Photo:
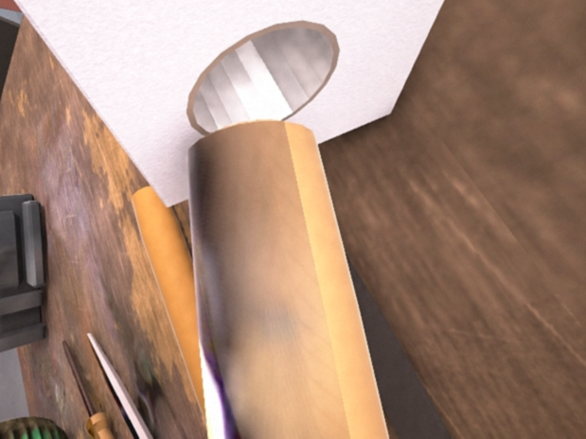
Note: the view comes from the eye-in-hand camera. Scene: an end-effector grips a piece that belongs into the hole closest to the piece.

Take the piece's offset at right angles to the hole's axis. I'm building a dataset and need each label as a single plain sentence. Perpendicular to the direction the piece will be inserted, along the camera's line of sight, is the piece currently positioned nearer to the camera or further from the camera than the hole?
It is positioned further from the camera.
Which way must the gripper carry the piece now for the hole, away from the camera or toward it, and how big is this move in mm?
Toward the camera, 3.1 mm.
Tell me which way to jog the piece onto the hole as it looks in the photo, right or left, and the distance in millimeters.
Right, 10.4 millimeters
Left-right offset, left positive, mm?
10.4 mm
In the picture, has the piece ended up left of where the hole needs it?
Yes
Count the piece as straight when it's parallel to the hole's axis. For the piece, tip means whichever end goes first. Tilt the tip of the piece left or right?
Left
